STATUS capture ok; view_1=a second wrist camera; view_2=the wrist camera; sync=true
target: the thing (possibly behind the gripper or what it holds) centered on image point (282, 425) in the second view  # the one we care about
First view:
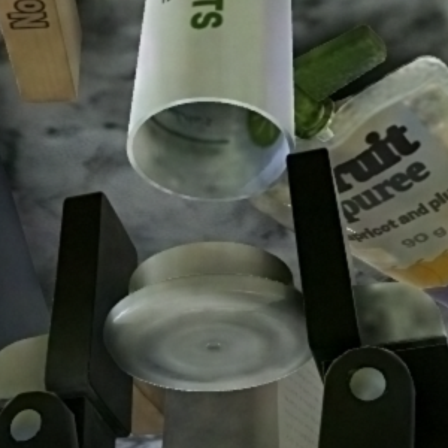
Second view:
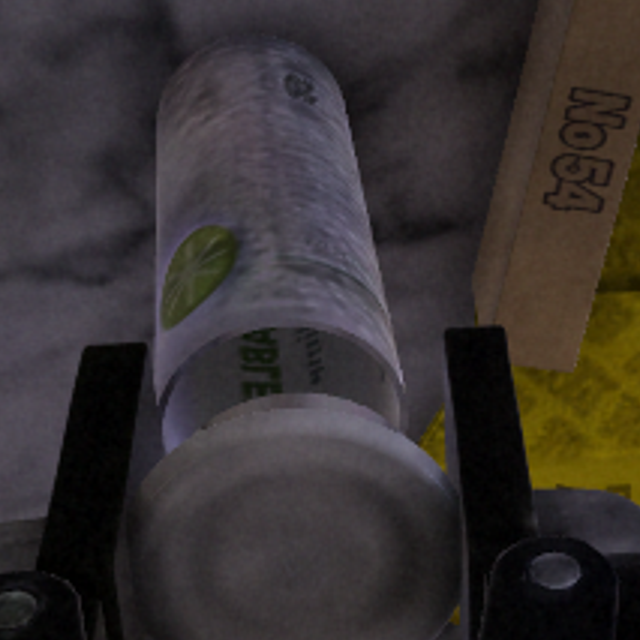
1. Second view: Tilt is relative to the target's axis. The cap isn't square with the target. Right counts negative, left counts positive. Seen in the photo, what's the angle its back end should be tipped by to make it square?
-4°
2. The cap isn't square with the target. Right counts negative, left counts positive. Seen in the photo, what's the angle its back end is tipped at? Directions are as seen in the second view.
4°
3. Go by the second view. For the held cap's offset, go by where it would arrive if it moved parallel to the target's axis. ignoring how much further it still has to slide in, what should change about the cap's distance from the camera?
make it farther
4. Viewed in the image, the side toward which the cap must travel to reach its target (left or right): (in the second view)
Left
